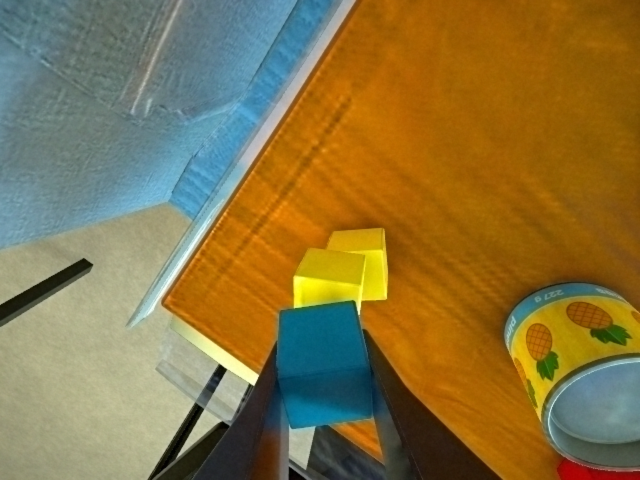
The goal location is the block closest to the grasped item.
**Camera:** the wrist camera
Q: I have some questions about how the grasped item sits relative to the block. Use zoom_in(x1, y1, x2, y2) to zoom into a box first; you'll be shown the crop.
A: zoom_in(260, 240, 450, 430)
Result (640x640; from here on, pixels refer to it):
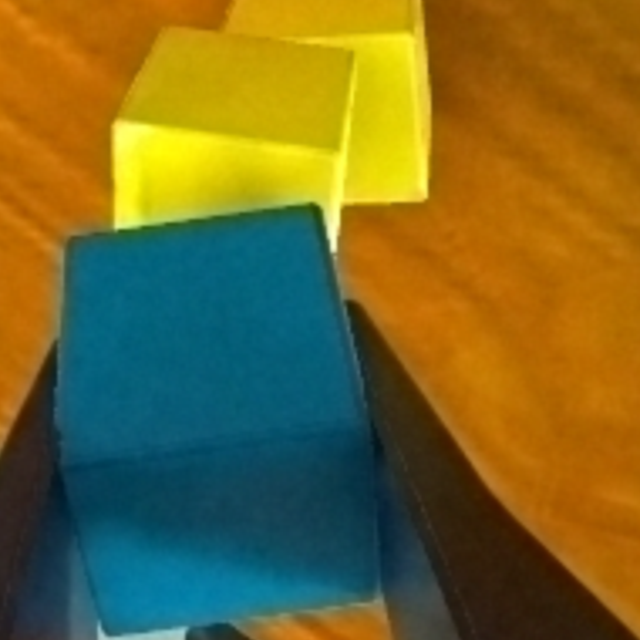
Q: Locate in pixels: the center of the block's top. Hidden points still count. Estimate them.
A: (221, 239)
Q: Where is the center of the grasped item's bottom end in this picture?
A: (207, 308)
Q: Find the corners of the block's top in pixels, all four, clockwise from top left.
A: (110, 121), (344, 149), (326, 350), (112, 319)
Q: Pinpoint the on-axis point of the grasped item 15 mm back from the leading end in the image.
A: (217, 415)
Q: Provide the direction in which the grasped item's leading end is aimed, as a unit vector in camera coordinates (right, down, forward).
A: [-0.07, -0.53, 0.84]
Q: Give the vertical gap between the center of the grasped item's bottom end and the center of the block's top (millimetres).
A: 14 mm
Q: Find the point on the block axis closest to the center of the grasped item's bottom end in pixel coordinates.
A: (201, 308)
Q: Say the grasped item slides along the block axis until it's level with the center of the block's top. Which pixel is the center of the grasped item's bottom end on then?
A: (226, 238)
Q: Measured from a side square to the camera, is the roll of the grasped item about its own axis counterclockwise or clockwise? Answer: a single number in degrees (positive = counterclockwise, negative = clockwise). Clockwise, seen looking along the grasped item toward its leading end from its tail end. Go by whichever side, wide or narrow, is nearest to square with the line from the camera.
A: 3
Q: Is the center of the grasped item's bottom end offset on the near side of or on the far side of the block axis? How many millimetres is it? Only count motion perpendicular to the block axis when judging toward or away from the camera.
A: 0 mm
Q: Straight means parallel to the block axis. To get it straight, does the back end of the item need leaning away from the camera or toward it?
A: Toward the camera
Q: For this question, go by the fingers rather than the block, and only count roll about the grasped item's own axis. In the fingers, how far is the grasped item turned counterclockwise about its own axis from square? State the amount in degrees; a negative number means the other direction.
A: 1
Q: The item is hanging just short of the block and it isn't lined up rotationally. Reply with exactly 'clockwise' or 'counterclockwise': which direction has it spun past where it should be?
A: counterclockwise
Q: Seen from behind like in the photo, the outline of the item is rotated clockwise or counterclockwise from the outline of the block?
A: counterclockwise
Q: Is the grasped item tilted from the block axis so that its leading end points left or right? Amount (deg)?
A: left, 16°
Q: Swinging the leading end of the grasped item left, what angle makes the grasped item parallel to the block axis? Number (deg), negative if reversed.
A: -16
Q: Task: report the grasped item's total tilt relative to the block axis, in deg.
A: 17°
